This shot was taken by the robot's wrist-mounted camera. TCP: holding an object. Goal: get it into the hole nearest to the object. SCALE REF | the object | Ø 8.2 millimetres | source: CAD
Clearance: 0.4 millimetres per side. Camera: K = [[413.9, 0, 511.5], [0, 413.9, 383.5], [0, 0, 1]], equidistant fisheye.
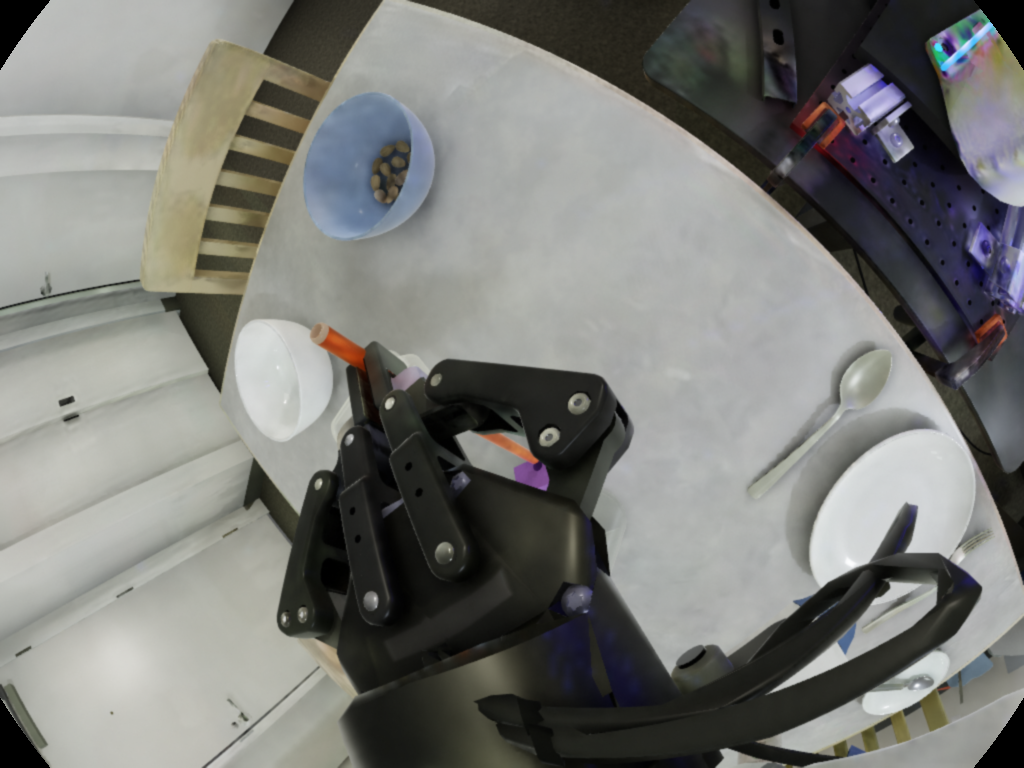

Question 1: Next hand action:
Tilt the object's back end 16.2° away from the camera, pivoting on its leading end. Move the object 3.5 mm down in the image and 1.9 mm away from the camera. Then push it straight in.
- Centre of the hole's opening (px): [537, 465]
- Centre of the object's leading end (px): [534, 459]
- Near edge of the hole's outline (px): [541, 467]
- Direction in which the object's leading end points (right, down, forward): [0.39, 0.35, 0.85]
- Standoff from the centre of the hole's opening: 10.6 mm
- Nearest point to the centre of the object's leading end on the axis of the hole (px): [530, 461]
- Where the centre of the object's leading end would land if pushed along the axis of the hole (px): [541, 463]
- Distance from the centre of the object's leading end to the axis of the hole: 4.0 mm
